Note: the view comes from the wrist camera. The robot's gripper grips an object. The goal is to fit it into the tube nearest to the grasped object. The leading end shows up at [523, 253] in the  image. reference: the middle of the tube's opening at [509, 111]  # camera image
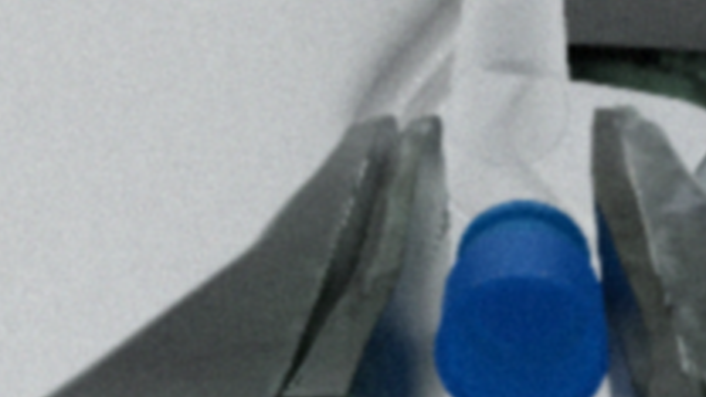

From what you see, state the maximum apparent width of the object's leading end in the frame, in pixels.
134
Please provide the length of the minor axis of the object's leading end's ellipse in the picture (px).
120
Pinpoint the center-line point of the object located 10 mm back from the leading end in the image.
[522, 311]
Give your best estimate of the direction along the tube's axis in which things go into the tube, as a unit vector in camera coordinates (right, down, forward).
[0.01, -0.36, 0.93]
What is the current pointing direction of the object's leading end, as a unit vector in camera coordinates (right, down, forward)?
[0.01, -0.39, 0.92]
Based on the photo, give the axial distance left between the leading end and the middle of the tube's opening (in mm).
28.7
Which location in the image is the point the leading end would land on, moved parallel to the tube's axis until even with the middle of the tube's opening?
[525, 131]
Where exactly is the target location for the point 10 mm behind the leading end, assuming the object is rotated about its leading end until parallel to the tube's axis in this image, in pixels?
[522, 307]
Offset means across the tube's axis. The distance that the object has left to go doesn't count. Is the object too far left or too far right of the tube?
right
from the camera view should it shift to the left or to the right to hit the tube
to the left
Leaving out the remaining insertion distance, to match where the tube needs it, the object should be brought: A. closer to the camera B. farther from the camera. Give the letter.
A
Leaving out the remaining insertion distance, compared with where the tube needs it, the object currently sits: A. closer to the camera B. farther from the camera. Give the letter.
B
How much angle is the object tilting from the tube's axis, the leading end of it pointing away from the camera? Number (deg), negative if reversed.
-2
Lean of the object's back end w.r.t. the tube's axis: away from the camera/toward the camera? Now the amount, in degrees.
2 deg away
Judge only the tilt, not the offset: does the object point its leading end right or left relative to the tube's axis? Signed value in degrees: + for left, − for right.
0
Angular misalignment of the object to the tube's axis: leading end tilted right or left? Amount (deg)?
0 deg
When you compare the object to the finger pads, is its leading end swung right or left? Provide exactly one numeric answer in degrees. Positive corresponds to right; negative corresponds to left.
0
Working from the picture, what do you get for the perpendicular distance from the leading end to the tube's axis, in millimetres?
2.6
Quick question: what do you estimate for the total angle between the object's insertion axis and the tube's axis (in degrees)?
2
